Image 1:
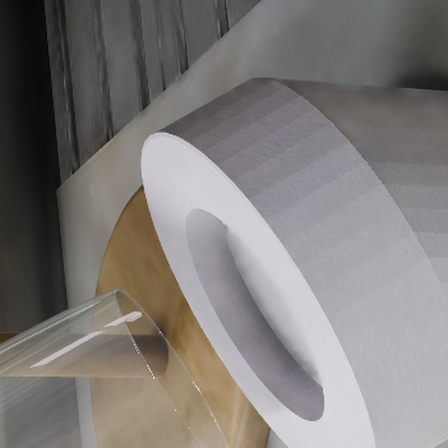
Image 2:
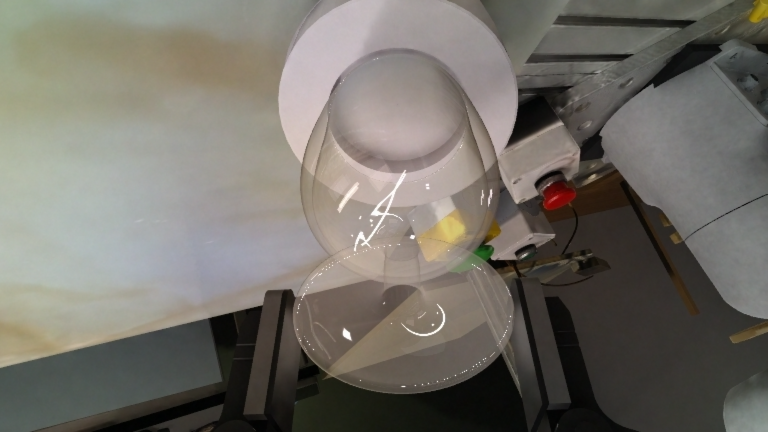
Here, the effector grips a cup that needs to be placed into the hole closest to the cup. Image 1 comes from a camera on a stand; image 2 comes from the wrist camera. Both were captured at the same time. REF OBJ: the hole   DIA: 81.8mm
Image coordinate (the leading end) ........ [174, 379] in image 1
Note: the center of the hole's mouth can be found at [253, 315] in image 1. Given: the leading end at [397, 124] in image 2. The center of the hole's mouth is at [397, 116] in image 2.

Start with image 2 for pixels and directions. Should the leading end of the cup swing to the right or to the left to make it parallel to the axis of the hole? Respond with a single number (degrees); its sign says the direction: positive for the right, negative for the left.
0
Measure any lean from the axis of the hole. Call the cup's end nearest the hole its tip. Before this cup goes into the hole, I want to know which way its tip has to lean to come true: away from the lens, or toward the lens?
Toward the lens
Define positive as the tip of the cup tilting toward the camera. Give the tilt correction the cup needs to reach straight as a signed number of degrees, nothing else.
5
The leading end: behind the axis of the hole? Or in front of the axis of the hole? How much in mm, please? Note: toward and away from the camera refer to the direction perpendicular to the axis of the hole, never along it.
13.2 mm in front
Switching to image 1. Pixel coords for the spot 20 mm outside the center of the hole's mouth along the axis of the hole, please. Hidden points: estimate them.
[203, 345]
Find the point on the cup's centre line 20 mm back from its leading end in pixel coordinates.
[124, 412]
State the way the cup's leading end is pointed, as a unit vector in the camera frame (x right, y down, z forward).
[0.82, -0.52, 0.23]
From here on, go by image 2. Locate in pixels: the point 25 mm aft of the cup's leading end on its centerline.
[398, 146]
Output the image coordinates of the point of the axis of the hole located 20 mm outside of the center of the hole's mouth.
[397, 134]
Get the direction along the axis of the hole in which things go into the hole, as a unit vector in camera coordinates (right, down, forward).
[0.02, -0.65, 0.76]
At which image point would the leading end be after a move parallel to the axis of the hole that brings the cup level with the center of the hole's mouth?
[397, 95]
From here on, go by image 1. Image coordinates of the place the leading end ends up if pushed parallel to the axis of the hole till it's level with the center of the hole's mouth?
[252, 332]
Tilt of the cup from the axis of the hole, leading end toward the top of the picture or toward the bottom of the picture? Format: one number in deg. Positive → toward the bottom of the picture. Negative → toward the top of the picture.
-1
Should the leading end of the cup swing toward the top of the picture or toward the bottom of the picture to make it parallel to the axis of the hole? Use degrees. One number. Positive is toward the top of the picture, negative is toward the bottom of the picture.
-1
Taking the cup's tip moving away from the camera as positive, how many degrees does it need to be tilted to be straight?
5°
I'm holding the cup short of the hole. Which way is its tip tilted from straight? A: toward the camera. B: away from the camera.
A
